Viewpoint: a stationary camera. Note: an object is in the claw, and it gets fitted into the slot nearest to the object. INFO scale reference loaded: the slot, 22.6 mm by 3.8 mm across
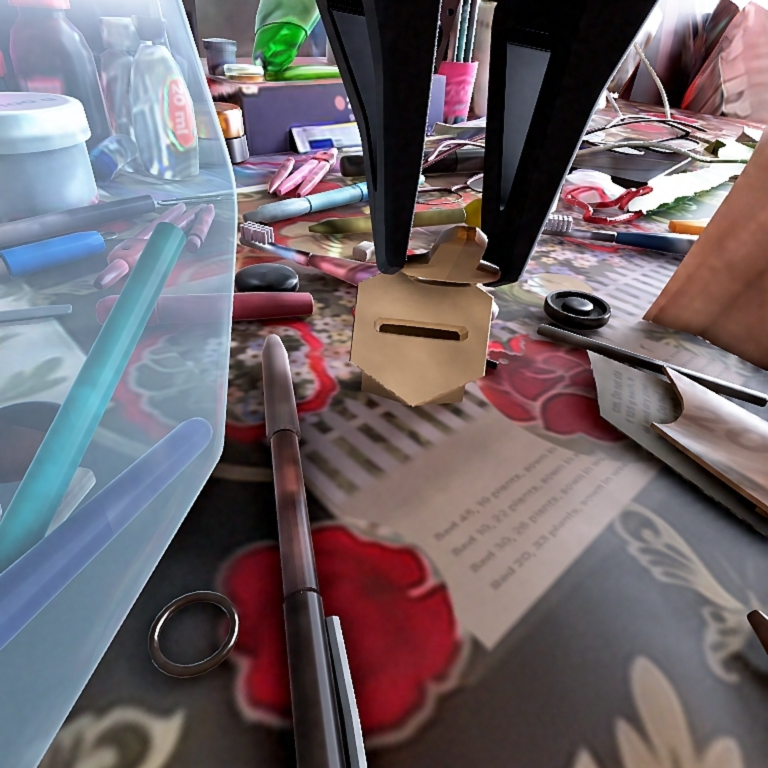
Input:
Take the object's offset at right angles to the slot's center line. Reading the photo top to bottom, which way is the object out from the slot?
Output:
Toward the top

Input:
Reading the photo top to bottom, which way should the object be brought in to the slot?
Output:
Toward the bottom

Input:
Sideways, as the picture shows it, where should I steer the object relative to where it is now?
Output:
Further left

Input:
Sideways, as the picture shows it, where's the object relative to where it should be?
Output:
Too far right

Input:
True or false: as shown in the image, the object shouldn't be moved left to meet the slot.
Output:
False
